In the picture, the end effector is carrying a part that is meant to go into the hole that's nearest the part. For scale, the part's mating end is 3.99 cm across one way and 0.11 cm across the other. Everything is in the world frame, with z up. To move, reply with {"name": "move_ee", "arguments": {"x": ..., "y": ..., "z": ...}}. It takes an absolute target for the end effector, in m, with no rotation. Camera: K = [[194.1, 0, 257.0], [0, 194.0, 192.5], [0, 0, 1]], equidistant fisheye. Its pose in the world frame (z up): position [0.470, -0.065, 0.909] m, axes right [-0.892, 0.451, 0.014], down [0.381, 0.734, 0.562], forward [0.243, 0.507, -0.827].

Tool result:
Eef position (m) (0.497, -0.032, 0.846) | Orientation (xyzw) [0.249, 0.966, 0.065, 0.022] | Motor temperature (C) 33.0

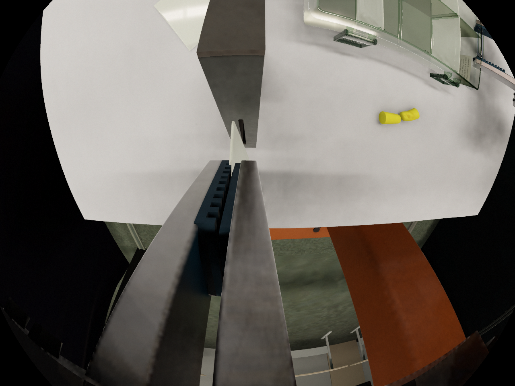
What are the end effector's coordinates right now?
(0.497, -0.032, 0.846)
